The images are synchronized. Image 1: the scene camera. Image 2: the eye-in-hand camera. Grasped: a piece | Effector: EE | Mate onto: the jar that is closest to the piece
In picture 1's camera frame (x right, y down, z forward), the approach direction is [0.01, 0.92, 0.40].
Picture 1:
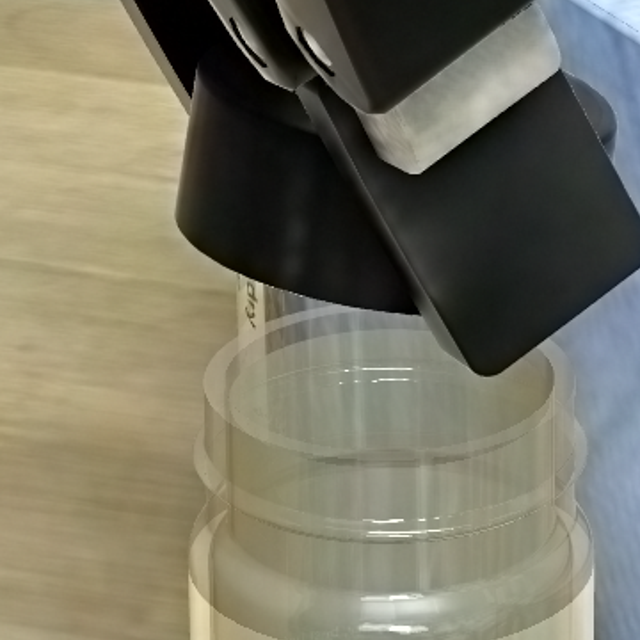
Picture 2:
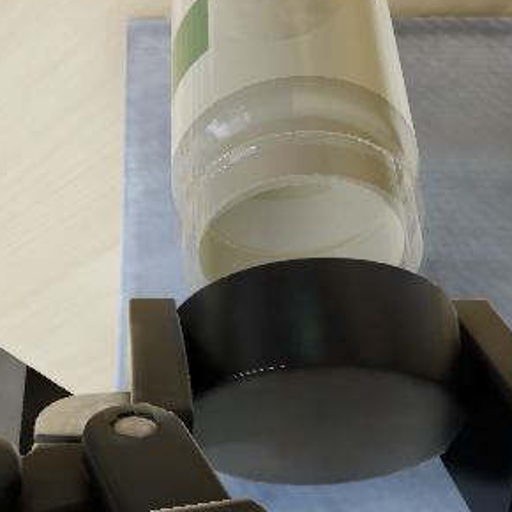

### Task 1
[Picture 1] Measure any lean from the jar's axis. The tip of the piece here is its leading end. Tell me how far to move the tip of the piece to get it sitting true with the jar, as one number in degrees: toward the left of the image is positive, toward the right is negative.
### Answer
-8°
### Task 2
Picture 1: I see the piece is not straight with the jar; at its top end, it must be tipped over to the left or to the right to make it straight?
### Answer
It must be tipped to the left.
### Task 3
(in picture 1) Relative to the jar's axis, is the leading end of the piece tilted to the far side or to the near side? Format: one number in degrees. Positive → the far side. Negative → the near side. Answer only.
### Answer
-5
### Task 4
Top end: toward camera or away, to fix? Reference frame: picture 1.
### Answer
toward
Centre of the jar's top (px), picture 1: (389, 378)
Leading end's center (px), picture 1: (386, 242)
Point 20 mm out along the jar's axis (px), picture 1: (386, 190)
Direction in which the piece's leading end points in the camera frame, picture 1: [-0.13, 0.94, 0.31]
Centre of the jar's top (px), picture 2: (301, 261)
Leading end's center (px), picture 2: (308, 333)
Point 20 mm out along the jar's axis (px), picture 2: (311, 363)
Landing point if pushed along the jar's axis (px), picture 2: (301, 260)
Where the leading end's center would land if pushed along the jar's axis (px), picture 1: (388, 378)
